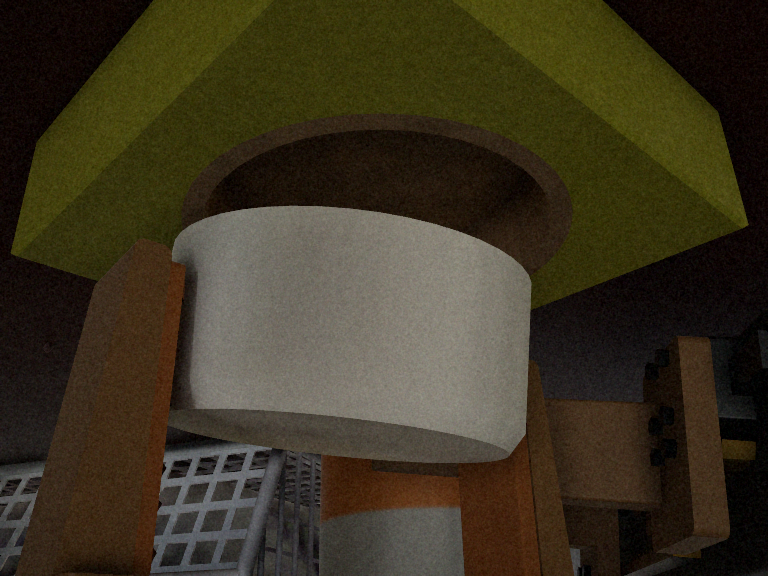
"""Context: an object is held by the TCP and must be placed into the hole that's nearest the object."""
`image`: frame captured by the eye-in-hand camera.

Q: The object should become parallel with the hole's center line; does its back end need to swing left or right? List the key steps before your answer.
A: Leading end at [352, 279]
20 mm back along its center line: [336, 416]
If it were straight, that would be at [352, 412]
The difference has a component of 16.5 px left
At about 7.35 px/mm, that's 16.5 / 7.35 = 2.2 mm
Its back end leans asin(2.2 / 20) = 6° that way, so its leading end points right
Answer: Right

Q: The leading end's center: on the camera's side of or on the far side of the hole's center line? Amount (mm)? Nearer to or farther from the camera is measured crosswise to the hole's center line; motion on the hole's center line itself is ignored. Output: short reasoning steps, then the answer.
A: Leading end at [352, 279], hole at [377, 237]
Gap along the axis ≈ 8.6 mm
Pushed straight in, it lands at [352, 229]
Its miss has a component of 8.7 px towards the camera
Scale that way ≈ 3.32 px/mm
Offset = 8.7 / 3.32 = 2.6 mm
Answer: Camera's side, 2.6 mm

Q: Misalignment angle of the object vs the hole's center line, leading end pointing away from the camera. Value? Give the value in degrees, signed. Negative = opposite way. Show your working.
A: If it were straight, the object would be seen about 63° from end-on
It's seen about 72° from end-on
Its back end leans 72 - 63 = 9° away from the camera, so its leading end points towards the camera
Answer: -9
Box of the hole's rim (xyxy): [203, 129, 551, 309]
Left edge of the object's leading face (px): [178, 261]
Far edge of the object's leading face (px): [357, 325]
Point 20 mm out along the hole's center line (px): [379, 359]
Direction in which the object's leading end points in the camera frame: [0.10, -0.95, 0.31]
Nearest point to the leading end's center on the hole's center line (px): [378, 287]
